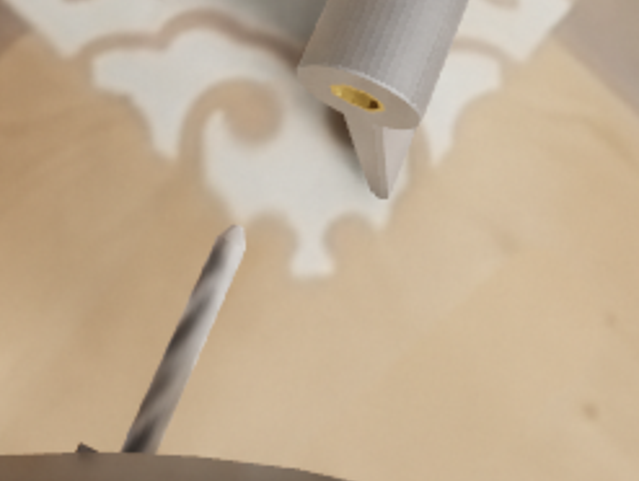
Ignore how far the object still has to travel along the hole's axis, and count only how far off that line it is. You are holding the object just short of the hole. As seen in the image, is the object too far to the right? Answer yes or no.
No

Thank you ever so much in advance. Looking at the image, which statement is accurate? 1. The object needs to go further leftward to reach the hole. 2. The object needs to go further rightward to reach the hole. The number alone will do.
2

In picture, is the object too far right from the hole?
No
